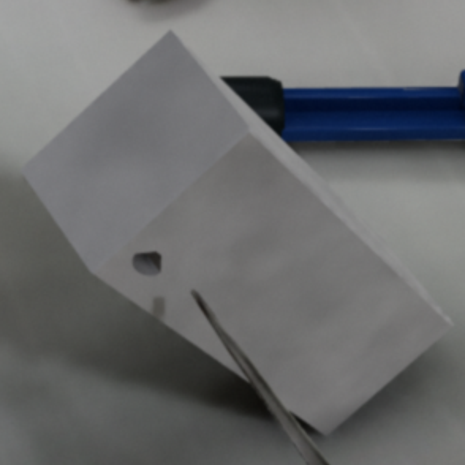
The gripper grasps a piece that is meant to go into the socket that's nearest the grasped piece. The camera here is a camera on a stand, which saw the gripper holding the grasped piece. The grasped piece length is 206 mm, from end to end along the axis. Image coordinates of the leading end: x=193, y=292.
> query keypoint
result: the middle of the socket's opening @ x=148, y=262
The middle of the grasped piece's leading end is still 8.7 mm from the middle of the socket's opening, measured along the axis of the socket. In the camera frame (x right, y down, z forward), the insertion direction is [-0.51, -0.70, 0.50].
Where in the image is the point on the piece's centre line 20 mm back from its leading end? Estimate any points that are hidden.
x=259, y=384

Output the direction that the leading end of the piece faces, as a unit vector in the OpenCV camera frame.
[-0.52, -0.72, 0.46]

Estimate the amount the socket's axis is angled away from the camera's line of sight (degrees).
54

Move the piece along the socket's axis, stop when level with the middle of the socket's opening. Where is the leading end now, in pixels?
x=167, y=255

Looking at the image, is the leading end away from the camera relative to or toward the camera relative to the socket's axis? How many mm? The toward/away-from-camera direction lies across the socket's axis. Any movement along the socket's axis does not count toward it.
1.4 mm away

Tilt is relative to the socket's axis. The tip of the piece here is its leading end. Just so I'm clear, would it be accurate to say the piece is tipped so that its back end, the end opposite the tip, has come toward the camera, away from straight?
No

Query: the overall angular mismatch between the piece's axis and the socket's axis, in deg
3
